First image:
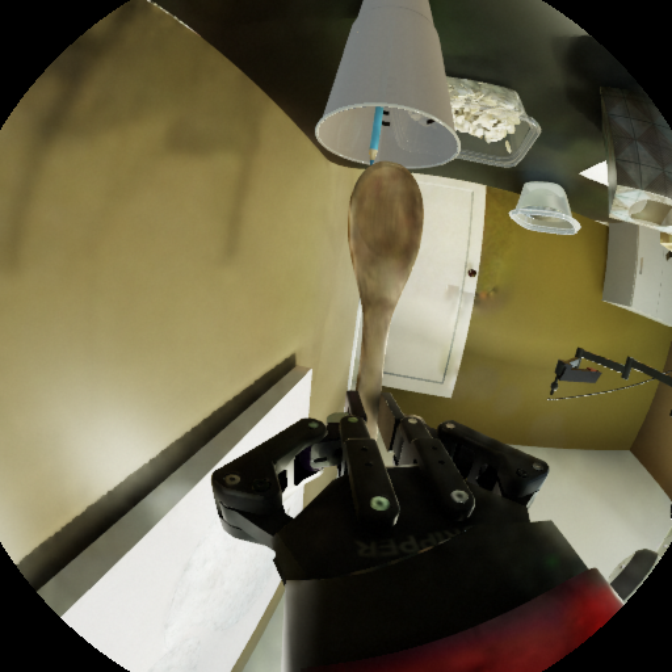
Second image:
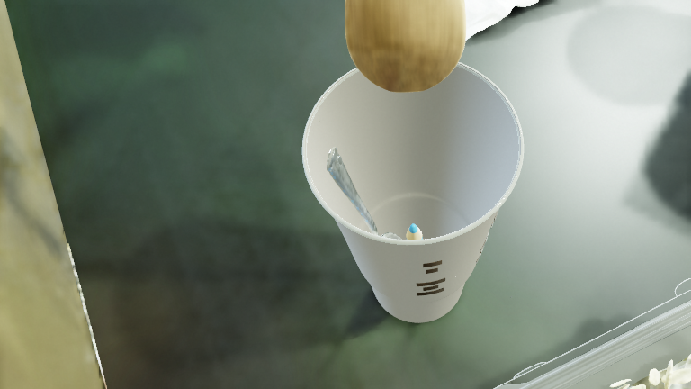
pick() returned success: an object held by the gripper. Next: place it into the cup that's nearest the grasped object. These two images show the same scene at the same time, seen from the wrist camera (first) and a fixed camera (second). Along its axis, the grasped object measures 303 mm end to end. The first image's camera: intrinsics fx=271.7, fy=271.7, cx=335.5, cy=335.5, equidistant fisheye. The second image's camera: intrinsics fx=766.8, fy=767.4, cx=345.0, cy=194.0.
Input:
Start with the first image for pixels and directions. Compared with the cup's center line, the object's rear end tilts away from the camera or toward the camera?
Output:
Toward
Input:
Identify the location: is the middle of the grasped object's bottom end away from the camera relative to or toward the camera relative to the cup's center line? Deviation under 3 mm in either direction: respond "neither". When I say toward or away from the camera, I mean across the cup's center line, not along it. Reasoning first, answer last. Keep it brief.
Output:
The first image: leading end at (391, 163), cup at (387, 143)
The second image: leading end at (407, 88), cup at (411, 142)
Let g be the gap along the axis, d the offset away from the first image's camera, and s the offset to the right in the first image
s ≈ 3.5 mm
In the first image it looks 12.9 mm out along the axis: 0.9 g + 0.44 d = 12.9
In the second image it looks 22.8 mm out along the axis: 0.52 g - 0.82 d + 0.23 s = 22.8
Solving: g = 21.0 mm, d = -13.5 mm
Final answer: Toward
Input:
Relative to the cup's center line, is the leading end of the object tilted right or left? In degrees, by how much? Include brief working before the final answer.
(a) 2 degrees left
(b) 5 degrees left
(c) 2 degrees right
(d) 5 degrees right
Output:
Leading end at (391, 163)
50 mm back along its center line: (387, 237)
If it were straight, that would be at (383, 239)
The difference has a component of 3.4 px right
At about 1.69 px/mm, that's 3.4 / 1.69 = 2.0 mm
Its rear end leans asin(2.0 / 50) = 2° that way, so its leading end points left
Final answer: a
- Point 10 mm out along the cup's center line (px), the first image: (386, 155)
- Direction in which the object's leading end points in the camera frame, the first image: [0.09, -0.99, -0.14]
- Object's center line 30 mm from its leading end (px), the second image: (405, 37)
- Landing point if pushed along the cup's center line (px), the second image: (409, 115)
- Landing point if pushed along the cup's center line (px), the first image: (393, 135)
